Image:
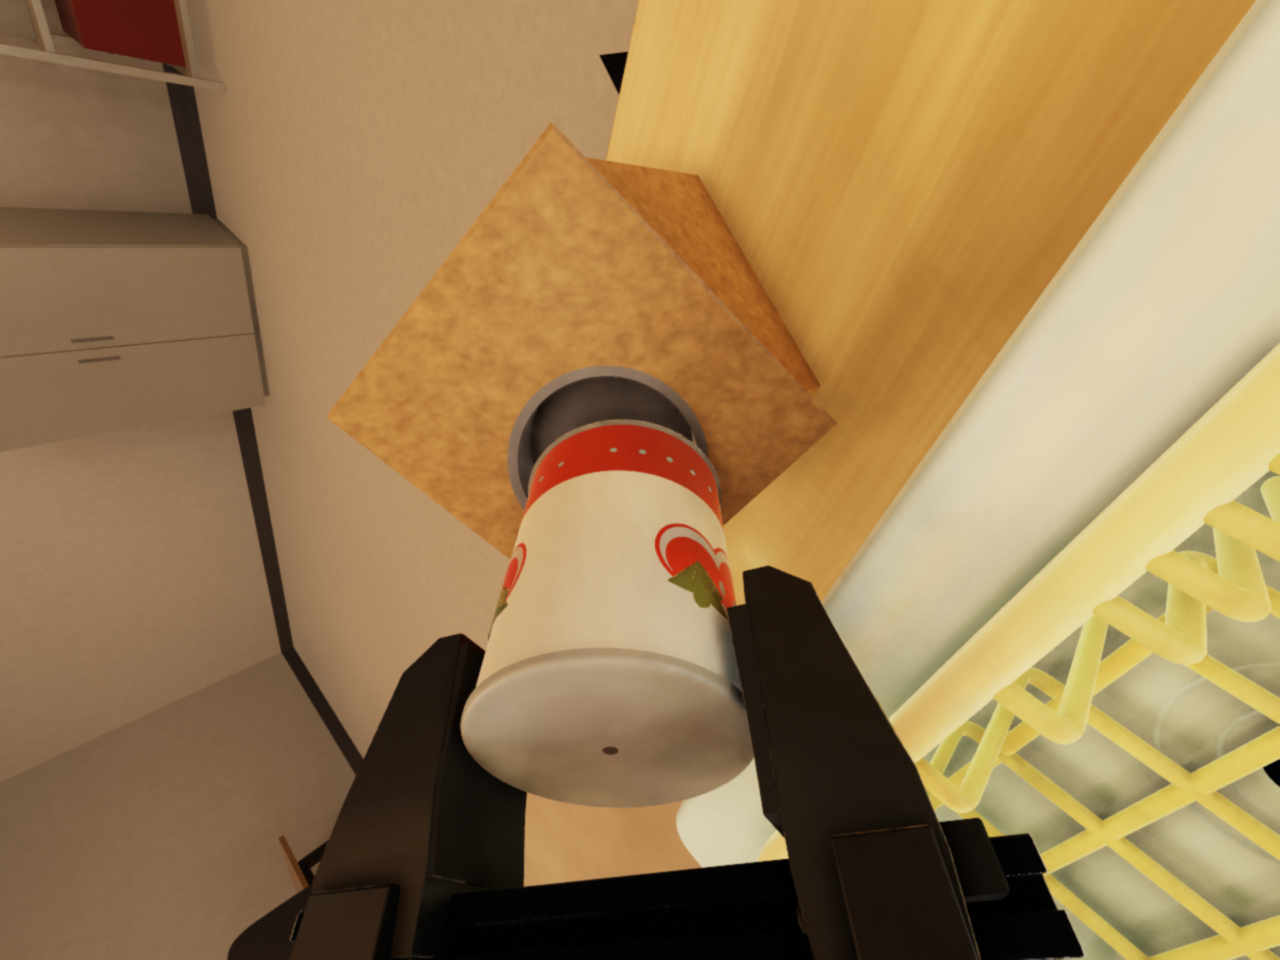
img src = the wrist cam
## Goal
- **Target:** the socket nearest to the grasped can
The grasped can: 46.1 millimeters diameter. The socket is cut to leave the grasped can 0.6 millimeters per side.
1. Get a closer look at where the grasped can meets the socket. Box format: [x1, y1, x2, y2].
[230, 180, 920, 870]
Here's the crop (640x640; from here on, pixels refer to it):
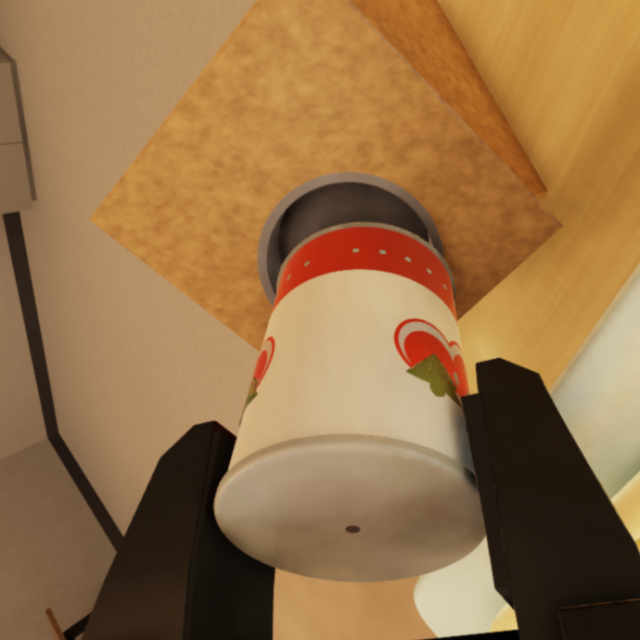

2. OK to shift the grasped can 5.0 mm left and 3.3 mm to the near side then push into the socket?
Not yet. Tilt the grasped can's back end 17° to the near side, pivoting on its leading end. Then make that move, and slide it straight in.
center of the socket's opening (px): (350, 265)
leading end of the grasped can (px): (366, 297)
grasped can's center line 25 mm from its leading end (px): (361, 371)
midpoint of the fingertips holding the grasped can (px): (358, 423)
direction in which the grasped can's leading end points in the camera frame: [0.02, -0.62, 0.79]
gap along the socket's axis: 13.7 mm
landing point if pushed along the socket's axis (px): (367, 278)
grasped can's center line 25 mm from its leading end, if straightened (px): (363, 344)
